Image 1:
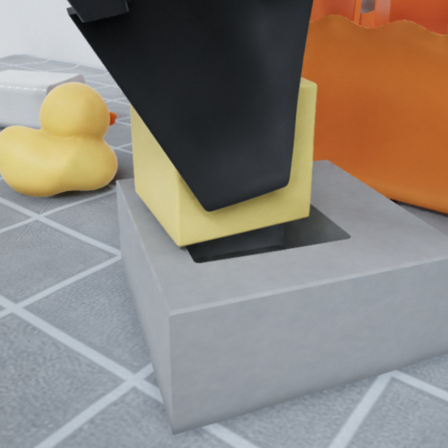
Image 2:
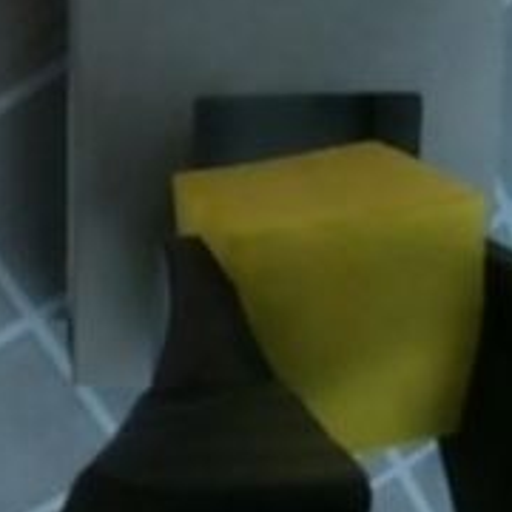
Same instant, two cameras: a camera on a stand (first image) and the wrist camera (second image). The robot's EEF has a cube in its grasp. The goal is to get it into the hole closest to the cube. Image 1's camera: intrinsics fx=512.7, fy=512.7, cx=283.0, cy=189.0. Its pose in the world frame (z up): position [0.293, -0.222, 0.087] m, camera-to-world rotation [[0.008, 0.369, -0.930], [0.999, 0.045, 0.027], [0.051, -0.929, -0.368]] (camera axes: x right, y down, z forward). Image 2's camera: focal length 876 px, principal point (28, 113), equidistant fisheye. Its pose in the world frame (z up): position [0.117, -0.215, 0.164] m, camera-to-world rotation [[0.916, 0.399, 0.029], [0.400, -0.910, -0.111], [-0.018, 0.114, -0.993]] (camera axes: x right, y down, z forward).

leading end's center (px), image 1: (219, 204)
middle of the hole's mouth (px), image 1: (249, 216)
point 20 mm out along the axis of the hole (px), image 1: (252, 144)
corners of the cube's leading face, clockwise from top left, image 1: (134, 192), (249, 172), (310, 217), (178, 249)
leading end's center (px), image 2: (282, 261)
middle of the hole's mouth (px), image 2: (307, 214)
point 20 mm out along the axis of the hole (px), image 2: (347, 246)
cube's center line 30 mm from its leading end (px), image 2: (348, 329)
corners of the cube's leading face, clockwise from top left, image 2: (170, 167), (376, 140), (379, 343), (186, 376)
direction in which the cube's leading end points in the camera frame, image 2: [-0.01, -0.14, 0.99]
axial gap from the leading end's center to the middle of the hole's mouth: 2.5 mm
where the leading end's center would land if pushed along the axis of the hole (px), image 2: (278, 256)
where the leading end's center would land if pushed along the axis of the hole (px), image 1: (219, 213)
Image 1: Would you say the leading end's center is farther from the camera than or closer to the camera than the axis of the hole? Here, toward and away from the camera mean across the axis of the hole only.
farther
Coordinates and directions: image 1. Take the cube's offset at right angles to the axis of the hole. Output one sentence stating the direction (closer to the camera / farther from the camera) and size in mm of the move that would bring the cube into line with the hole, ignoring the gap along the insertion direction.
Move it 1.9 mm closer to the camera.
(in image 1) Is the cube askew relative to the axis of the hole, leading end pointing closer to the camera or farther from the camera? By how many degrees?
farther, 2.2 deg
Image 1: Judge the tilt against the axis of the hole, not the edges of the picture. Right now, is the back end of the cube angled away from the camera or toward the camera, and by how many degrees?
Toward the camera, 2.2 degrees
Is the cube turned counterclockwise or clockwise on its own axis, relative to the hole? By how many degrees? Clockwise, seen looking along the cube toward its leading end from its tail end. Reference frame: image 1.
counterclockwise, 6.6 deg
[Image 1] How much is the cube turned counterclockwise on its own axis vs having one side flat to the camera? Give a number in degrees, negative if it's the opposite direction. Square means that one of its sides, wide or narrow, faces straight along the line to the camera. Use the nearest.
+24.0
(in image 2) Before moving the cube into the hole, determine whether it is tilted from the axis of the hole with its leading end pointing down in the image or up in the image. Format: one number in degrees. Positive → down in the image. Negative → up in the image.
-1.3
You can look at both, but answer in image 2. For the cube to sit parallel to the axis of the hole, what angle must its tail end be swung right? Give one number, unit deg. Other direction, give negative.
-1.8
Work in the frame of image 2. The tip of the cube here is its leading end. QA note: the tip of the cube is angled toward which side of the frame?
Left
